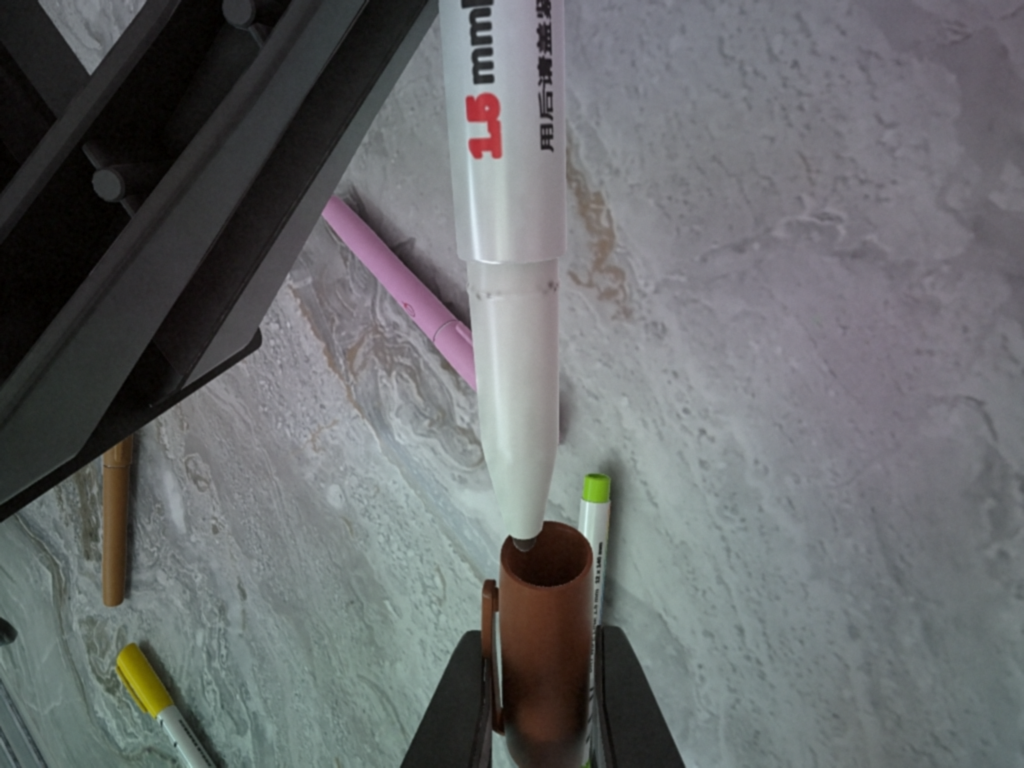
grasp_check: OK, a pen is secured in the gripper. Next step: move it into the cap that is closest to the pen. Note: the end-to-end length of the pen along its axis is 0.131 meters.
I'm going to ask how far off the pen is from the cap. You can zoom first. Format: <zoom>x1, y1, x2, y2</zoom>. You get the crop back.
<zoom>270, 298, 740, 768</zoom>
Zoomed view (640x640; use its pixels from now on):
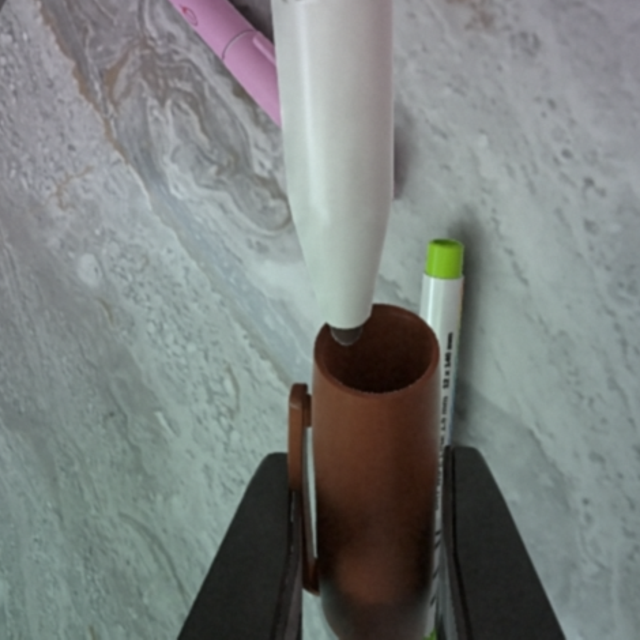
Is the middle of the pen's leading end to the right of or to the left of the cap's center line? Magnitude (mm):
2 mm left
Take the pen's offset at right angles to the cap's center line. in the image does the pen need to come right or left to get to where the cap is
right
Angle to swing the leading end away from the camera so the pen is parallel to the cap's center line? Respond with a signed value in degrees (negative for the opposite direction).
14
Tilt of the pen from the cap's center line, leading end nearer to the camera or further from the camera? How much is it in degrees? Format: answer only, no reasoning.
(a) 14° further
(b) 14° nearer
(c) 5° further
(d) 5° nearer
b
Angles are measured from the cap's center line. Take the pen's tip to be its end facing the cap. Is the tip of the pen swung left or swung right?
It's swung right.
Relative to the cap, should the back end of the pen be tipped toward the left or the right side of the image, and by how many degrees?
Toward the right side, 2 degrees
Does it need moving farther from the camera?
Yes.
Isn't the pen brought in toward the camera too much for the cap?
Yes
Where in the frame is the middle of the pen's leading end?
(347, 342)
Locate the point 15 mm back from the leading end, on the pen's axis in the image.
(339, 166)
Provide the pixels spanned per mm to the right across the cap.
11.8
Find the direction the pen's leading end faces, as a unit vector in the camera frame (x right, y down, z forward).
[0.05, 0.94, 0.34]
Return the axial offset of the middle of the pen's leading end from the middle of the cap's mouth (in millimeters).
5
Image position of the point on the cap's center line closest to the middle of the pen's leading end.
(376, 306)
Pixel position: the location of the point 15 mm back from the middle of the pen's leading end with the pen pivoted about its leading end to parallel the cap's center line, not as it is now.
(344, 192)
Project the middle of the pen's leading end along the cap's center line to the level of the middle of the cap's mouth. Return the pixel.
(347, 384)
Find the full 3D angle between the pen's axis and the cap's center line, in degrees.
14
